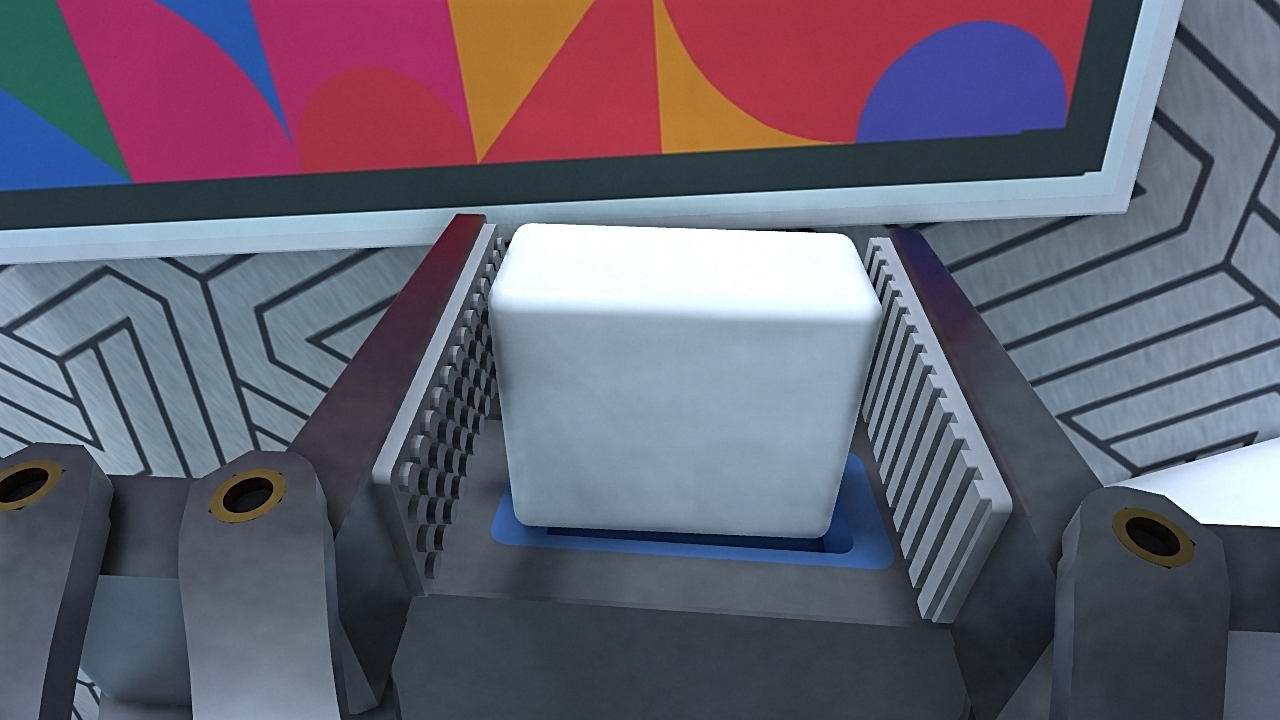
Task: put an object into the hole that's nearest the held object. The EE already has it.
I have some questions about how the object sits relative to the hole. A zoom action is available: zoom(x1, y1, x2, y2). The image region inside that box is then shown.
zoom(210, 0, 910, 700)
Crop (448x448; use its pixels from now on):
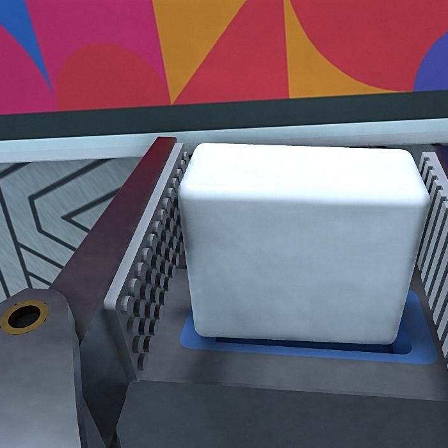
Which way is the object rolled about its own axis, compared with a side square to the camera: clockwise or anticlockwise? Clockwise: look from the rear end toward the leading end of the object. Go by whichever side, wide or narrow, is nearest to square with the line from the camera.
Anticlockwise
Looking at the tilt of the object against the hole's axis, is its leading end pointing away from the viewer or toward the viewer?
Away
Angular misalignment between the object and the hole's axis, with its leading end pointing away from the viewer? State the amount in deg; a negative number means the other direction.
6
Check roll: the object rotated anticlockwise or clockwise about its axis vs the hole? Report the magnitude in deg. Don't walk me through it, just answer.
1° anticlockwise
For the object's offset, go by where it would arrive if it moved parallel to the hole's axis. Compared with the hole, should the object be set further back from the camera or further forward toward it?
Further back
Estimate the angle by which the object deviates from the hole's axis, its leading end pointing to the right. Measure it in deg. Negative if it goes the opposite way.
0
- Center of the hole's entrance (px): (307, 315)
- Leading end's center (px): (294, 312)
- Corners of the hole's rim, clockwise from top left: (219, 282), (396, 293), (414, 355), (202, 341)
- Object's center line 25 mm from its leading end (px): (298, 247)
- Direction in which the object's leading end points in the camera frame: [-0.02, 0.81, 0.58]
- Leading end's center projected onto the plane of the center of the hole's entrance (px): (294, 319)
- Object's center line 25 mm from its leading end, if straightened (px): (299, 242)
